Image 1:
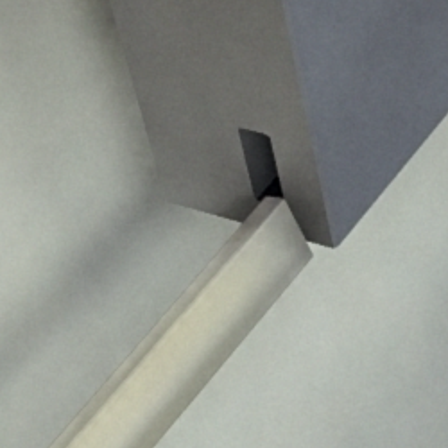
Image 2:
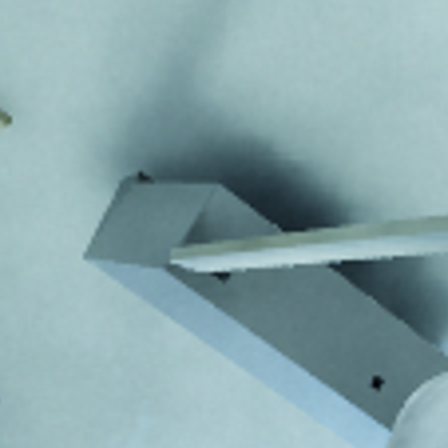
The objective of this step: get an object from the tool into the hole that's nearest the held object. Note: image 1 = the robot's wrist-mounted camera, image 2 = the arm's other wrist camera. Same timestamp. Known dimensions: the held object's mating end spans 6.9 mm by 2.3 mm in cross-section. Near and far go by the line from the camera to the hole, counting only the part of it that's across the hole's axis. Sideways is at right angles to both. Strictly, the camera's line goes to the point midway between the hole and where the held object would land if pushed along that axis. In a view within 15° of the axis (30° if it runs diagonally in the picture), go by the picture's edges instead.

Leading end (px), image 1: (289, 226)
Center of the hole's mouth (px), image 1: (262, 168)
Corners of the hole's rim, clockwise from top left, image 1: (237, 127), (269, 135), (286, 208), (255, 200)
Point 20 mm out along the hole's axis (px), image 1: (123, 325)
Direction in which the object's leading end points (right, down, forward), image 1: [0.59, -0.69, 0.42]
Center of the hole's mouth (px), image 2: (213, 263)
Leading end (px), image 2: (186, 260)
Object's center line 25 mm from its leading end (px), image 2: (242, 255)
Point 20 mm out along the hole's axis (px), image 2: (259, 269)
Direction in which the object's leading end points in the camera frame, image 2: [-0.54, 0.20, 0.82]
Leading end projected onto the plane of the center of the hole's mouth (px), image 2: (184, 260)
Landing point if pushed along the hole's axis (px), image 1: (296, 219)
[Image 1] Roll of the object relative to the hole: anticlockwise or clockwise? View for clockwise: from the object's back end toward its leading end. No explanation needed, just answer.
Anticlockwise
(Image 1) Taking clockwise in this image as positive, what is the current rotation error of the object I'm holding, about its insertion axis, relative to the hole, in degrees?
-14°
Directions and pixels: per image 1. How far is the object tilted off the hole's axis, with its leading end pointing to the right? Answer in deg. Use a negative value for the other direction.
+1
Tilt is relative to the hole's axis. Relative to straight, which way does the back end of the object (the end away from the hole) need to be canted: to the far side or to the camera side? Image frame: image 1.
Camera side
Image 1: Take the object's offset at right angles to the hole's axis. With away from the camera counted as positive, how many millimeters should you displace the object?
-2.2 mm
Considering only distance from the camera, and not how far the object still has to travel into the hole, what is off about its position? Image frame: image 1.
It is too far from the camera
